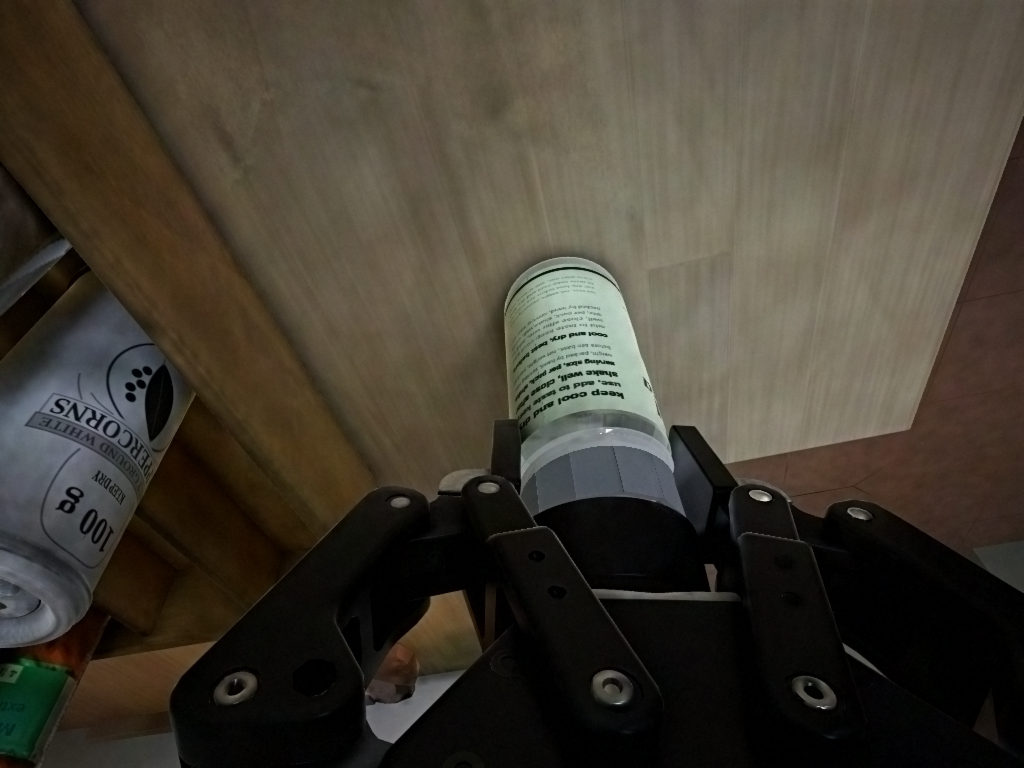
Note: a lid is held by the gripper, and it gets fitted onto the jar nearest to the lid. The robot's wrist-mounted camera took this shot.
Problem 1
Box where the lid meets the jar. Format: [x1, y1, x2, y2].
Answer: [400, 398, 770, 768]
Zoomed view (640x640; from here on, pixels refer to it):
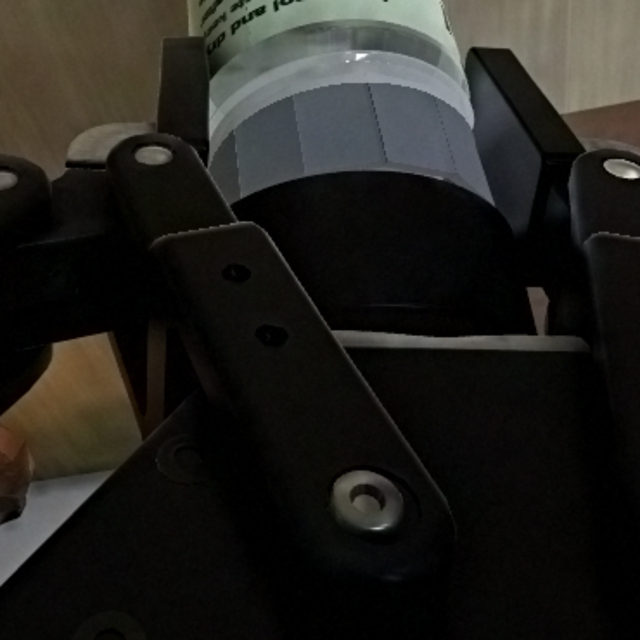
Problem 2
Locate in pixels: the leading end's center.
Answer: [348, 263]
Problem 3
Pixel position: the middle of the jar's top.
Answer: [356, 247]
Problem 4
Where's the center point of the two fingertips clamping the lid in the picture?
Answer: [328, 90]
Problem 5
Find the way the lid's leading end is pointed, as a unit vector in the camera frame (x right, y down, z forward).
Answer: [0.01, -0.70, 0.72]
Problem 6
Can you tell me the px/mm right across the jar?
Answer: 6.6
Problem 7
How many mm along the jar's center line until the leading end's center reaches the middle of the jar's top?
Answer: 2.6 mm
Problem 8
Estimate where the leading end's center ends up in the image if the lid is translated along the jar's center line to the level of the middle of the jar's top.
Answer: [345, 247]
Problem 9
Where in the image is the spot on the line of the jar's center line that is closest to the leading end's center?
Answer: [359, 262]
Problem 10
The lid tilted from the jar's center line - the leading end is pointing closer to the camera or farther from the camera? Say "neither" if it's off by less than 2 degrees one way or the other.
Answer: neither
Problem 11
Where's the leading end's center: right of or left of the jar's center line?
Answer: Left
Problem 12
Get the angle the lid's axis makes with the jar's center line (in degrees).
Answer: 4 degrees
